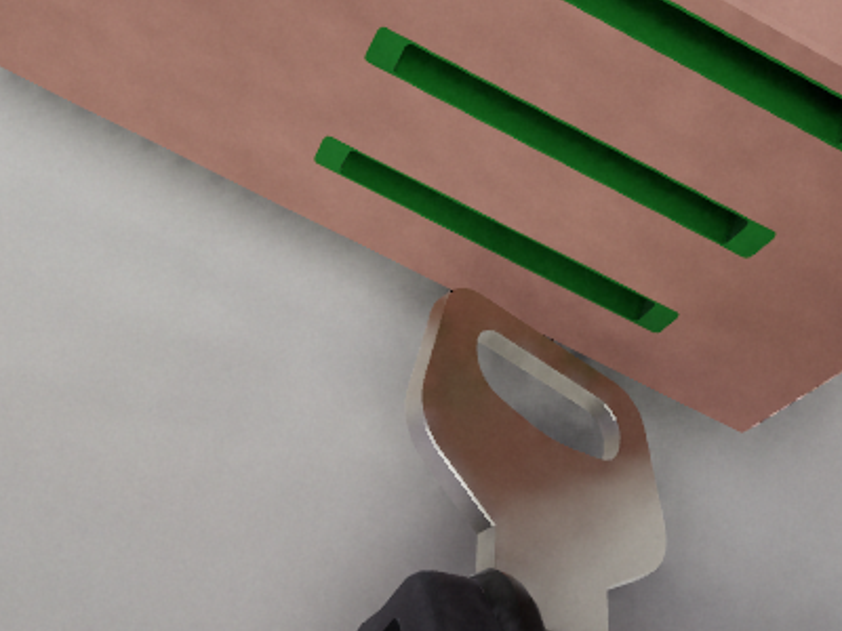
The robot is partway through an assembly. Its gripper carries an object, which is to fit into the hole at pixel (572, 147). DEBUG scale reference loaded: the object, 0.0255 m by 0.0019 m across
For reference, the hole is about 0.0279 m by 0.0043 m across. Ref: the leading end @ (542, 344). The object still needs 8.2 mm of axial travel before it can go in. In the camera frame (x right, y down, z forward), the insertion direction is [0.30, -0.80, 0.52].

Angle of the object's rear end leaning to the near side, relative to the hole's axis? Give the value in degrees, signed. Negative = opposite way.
16

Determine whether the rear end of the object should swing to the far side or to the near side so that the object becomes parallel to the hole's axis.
far side

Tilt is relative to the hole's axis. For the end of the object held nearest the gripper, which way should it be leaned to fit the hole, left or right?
left

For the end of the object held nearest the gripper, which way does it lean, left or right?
right

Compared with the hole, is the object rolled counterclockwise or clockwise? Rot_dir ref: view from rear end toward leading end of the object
clockwise

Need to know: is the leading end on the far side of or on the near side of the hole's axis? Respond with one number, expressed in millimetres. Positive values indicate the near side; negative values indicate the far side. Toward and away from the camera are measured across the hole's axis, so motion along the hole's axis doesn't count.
-15.0

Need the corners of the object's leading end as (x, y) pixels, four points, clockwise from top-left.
(436, 286), (454, 274), (639, 396), (622, 406)

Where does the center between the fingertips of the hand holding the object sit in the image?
(587, 622)

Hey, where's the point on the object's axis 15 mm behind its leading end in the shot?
(543, 505)

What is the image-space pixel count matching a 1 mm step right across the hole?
13.8

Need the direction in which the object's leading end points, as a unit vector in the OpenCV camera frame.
[-0.03, -0.71, 0.70]

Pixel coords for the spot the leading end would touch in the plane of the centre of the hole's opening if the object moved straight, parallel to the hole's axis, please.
(575, 259)

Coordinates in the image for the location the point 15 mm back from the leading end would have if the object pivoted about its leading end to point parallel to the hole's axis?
(476, 516)
